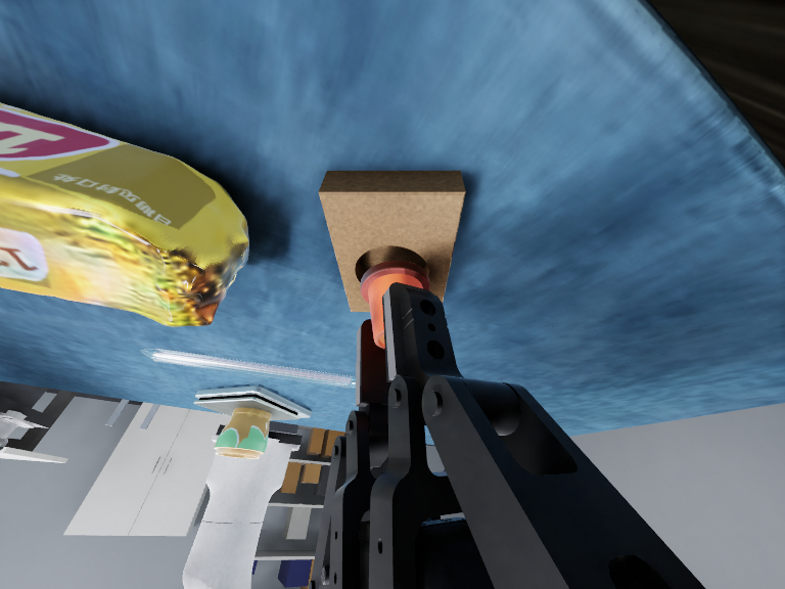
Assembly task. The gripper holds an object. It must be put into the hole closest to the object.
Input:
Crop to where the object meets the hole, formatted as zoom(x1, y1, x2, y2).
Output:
zoom(290, 190, 450, 350)
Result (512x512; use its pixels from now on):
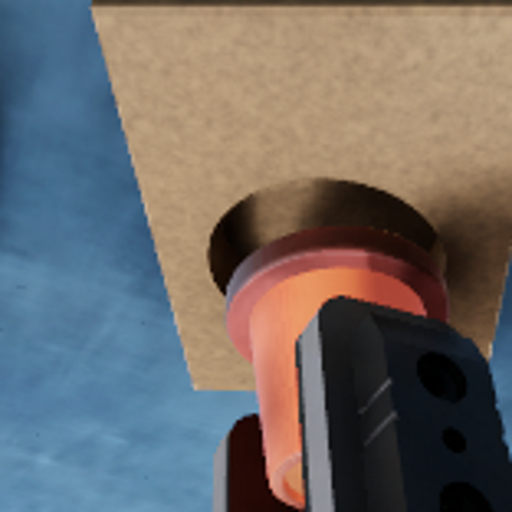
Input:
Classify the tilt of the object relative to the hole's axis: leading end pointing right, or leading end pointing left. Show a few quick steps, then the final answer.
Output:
Leading end at (336, 300)
10 mm back along its center line: (339, 354)
If it were straight, that would be at (333, 353)
The difference has a component of 6.1 px right
At about 6.91 px/mm, that's 6.1 / 6.91 = 0.9 mm
Its rear end leans asin(0.9 / 10) = 5° that way, so its leading end points left
Answer: left
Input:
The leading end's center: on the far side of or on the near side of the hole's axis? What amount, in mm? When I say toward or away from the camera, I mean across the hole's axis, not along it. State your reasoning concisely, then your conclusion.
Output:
Leading end at (336, 300), hole at (325, 268)
Gap along the axis ≈ 3.6 mm
Pushed straight in, it lands at (337, 282)
Its miss has a component of 13.8 px to the far side
Scale that way ≈ 4.37 px/mm
Offset = 13.8 / 4.37 = 3.2 mm
Answer: 3.2 mm to the far side
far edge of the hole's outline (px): (322, 340)
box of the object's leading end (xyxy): [226, 223, 445, 363]
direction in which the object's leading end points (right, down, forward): [-0.04, -0.80, 0.60]
